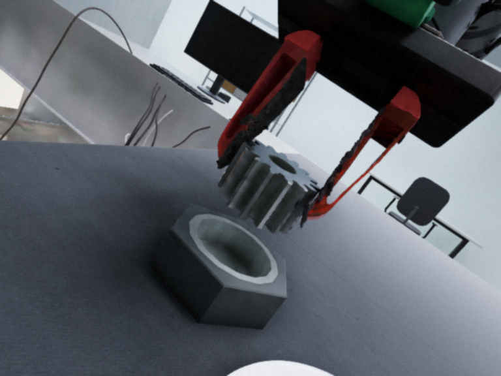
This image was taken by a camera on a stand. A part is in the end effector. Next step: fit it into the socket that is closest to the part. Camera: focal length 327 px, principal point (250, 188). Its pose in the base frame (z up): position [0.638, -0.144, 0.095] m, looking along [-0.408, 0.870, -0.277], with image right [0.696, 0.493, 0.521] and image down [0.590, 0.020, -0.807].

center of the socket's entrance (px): (235, 245)
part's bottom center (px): (254, 205)
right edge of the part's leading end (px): (290, 229)
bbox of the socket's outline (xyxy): [196, 218, 271, 277]
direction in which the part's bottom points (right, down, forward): [-0.51, 0.79, 0.34]
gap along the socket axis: 22.5 mm
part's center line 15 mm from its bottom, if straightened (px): (271, 180)
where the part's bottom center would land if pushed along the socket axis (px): (231, 240)
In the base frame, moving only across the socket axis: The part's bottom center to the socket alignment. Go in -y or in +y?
-y
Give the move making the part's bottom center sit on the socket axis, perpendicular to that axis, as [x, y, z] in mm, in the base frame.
[4.0, -1.9, 0.0]
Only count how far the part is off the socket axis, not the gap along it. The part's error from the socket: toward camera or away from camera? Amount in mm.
Away from camera, 3.3 mm.
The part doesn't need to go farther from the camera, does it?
No, it doesn't.
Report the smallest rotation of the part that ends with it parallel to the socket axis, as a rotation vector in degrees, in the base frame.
[-4, -2, 0]
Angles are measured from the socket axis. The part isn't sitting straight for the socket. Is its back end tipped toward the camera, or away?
Toward
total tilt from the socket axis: 4 degrees
